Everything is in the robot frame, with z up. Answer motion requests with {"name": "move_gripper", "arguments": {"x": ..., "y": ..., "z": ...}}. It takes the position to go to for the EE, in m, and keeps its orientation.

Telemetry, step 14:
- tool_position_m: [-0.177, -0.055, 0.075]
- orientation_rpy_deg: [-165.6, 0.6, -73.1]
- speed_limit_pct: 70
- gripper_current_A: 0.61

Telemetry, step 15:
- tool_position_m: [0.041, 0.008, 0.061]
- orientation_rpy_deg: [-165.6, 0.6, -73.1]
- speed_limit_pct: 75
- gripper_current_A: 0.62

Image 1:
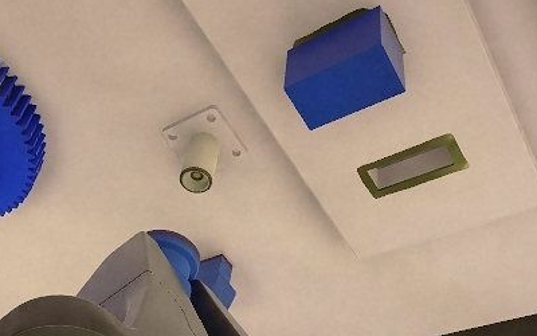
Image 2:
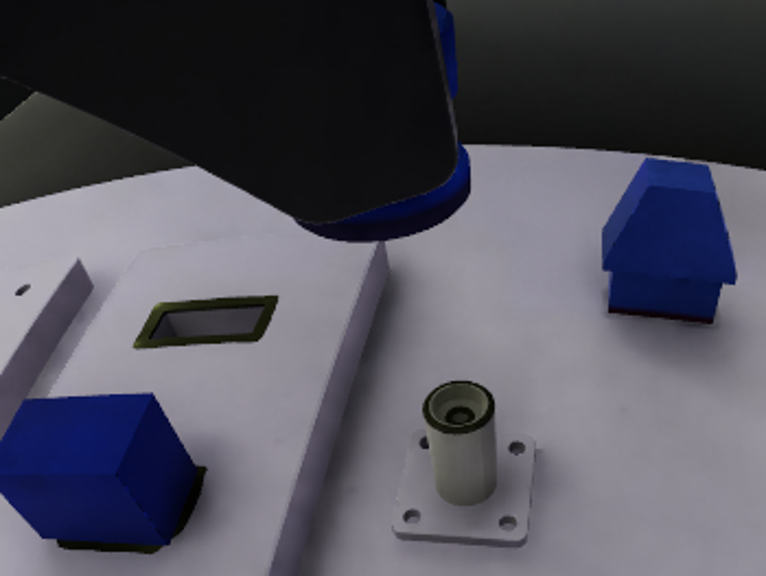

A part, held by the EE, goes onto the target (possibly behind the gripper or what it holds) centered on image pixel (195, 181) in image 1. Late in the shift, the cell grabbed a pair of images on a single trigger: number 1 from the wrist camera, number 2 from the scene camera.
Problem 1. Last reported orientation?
[-165.6, 0.6, -73.1]

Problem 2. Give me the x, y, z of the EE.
[0.041, 0.008, 0.061]

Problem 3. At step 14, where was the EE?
[-0.177, -0.055, 0.075]

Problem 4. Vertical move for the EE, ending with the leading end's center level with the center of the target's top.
{"name": "move_gripper", "arguments": {"x": 0.041, "y": 0.008, "z": 0.029}}
